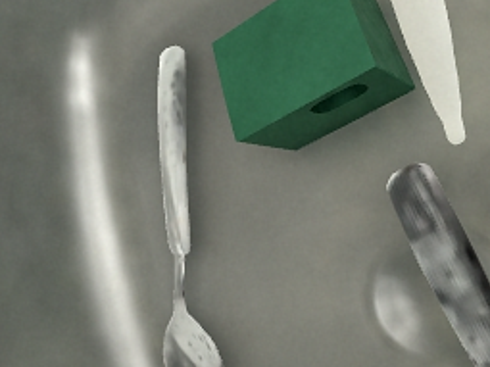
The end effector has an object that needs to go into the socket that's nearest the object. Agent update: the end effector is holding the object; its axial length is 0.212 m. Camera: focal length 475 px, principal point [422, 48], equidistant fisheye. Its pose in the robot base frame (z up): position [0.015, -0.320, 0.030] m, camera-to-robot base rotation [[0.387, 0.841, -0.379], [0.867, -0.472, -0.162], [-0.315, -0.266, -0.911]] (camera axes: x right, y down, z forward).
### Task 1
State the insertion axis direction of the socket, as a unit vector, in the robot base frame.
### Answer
[-1.00, 0.00, 0.00]
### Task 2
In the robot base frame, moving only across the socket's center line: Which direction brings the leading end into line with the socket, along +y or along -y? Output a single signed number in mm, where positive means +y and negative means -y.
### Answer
-11.8
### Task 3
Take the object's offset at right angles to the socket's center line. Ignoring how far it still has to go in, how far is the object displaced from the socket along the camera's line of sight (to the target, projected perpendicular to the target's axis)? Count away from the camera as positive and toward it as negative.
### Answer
-3.8 mm
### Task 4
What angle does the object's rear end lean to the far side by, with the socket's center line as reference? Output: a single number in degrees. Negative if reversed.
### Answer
-7
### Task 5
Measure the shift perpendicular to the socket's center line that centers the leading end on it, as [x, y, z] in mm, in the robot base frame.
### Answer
[0.0, -11.8, 0.3]
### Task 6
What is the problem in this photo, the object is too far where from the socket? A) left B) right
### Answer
B
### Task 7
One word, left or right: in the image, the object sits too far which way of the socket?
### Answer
right
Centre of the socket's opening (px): [339, 99]
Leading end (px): [404, 169]
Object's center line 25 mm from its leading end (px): [439, 241]
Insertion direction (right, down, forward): [-0.39, -0.84, 0.38]
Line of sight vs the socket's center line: 70°
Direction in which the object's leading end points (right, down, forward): [-0.42, -0.77, 0.48]
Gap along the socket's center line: 30.7 mm
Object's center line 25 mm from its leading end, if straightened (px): [436, 243]
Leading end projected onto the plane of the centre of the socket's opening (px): [369, 83]
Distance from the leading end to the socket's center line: 11.8 mm
